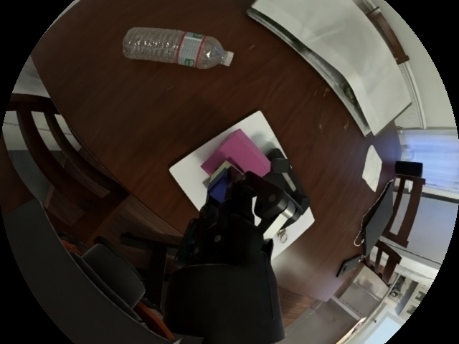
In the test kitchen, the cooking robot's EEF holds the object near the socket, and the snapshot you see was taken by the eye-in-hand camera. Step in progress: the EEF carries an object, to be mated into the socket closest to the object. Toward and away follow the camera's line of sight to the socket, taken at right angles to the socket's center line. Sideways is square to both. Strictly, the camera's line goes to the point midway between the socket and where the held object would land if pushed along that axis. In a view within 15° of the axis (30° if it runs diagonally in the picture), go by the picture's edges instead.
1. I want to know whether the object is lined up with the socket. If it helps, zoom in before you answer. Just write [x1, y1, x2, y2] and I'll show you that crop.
[170, 120, 270, 220]
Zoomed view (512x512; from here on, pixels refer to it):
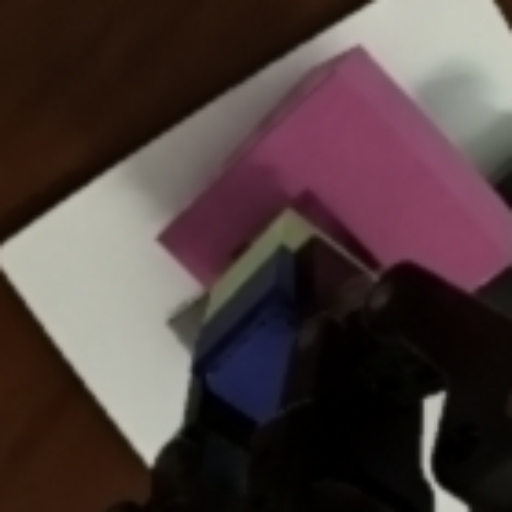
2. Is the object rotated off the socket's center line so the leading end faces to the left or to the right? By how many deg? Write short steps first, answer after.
Leading end at [296, 282]
30 mm back along its center line: [287, 346]
If it were straight, that would be at [262, 341]
The difference has a component of 24.6 px to the right
At about 4.26 px/mm, that's 24.6 / 4.26 = 5.8 mm
Its tail end leans asin(5.8 / 30) = 11° that way, so its leading end points to the left
Final answer: 11° left
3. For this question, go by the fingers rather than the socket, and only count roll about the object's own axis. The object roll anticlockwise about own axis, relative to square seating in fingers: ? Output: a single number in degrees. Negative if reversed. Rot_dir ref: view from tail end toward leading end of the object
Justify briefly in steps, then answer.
Across its leading end, its midline runs from [249, 247] to [341, 315]
Square in the fingers, that would run from [251, 244] to [339, 317]
So it's rolled about 3° anticlockwise
Final answer: +3
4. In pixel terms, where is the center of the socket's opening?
[307, 264]
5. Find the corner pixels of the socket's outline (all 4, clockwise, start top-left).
[228, 255], [307, 186], [391, 274], [308, 334]
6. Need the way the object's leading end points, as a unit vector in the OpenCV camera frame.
[0.06, -0.49, 0.87]
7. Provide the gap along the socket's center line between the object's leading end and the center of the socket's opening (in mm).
10.2
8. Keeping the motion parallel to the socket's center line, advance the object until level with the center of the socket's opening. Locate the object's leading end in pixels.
[306, 265]
